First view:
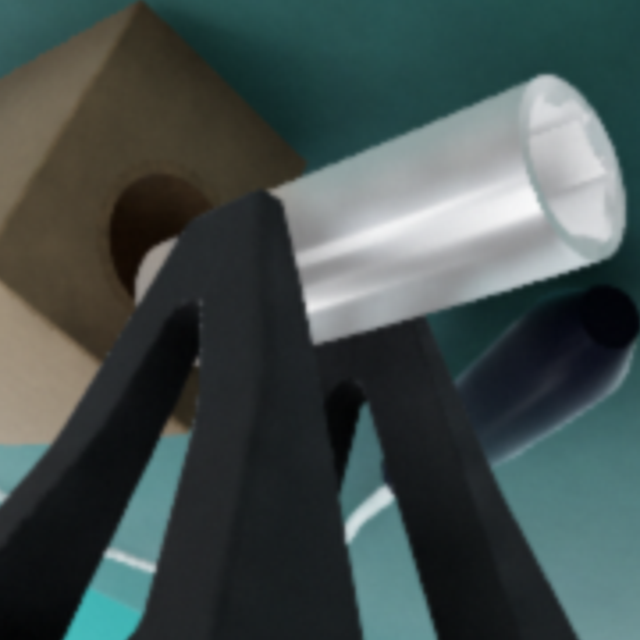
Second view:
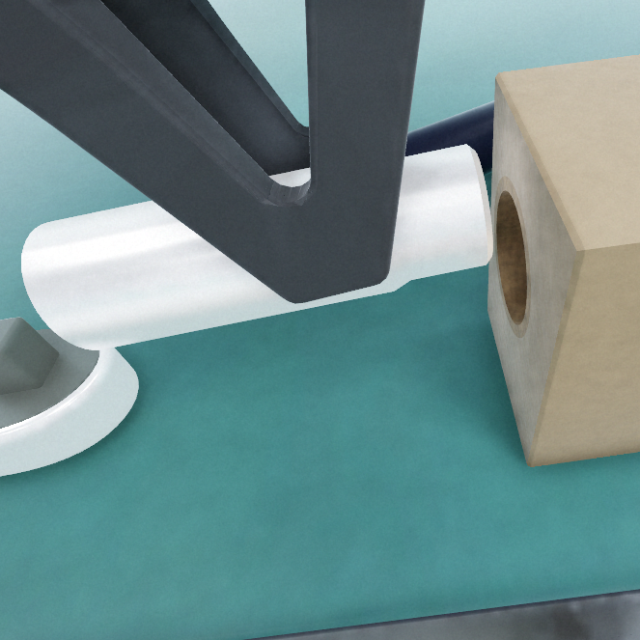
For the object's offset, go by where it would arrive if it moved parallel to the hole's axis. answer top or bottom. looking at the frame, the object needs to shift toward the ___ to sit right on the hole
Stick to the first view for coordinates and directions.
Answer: top
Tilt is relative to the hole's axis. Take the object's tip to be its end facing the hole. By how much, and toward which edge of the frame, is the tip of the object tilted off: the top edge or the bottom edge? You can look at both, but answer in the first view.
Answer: 3° toward the bottom edge
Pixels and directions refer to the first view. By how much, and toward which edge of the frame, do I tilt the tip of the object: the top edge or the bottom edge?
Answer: 3° toward the top edge
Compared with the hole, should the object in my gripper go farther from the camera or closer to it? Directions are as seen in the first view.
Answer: It should go farther from the camera.
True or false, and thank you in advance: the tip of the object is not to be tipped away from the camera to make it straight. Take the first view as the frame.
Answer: False
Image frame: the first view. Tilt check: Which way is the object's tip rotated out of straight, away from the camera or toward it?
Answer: The tip is rotated 2° toward the camera.
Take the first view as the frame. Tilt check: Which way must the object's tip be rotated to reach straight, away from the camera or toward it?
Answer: The tip must be rotated 2° away from the camera.
